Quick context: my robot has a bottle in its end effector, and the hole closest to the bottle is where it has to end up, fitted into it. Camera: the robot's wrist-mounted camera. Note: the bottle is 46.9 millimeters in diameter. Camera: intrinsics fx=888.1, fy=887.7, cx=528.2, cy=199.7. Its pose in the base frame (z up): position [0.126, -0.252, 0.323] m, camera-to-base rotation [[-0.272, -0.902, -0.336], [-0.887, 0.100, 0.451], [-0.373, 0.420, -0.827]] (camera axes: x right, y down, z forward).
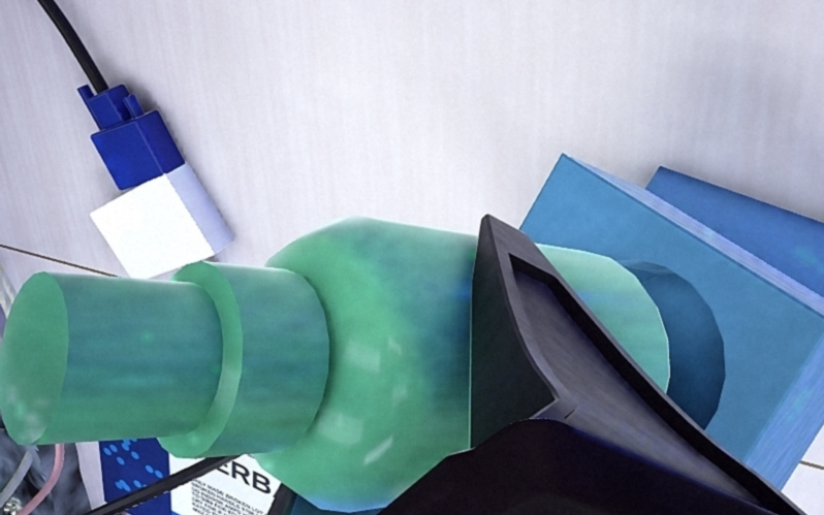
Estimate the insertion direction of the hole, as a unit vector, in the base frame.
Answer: [-0.58, -0.07, -0.81]
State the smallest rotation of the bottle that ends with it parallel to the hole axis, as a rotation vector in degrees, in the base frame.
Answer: [7, 1, -5]
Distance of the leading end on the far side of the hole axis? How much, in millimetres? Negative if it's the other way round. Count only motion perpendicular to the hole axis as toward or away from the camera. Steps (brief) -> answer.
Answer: Leading end at (581, 361), hole at (625, 362)
Gap along the axis ≈ 38.3 mm
Pushed straight in, it lands at (653, 364)
Its miss has a component of 27.6 px nearer to the camera
Scale that way ≈ 3.59 px/mm
Offset = 27.6 / 3.59 = 7.7 mm
Final answer: -7.7
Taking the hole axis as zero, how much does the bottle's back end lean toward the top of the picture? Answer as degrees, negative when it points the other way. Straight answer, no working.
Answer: -1
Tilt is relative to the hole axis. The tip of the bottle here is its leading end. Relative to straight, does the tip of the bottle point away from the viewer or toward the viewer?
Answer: toward
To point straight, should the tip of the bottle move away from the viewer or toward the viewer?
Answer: away
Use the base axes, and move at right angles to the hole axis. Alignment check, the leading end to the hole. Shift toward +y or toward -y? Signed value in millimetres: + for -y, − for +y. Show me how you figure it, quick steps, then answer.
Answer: Move toward the bottom of the picture ≈ -0.2 mm, along [-0.82, 0.06, 0.57]
Move further from the camera ≈ 7.7 mm, along [0.00, 1.00, -0.09]
y: -0.2 × 0.06 + 7.7 × 1.0 = 7.7 mm
Final answer: -7.7
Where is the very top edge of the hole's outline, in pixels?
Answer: (628, 258)
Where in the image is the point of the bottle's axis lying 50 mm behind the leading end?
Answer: (407, 359)
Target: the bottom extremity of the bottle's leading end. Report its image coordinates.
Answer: (579, 471)
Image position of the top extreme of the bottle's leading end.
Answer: (583, 254)
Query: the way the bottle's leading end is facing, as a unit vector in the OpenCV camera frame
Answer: [0.65, 0.14, 0.74]
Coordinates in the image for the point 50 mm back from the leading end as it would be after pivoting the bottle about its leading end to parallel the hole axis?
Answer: (441, 355)
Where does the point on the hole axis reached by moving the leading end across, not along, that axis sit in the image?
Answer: (550, 358)
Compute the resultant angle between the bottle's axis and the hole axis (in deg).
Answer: 9°
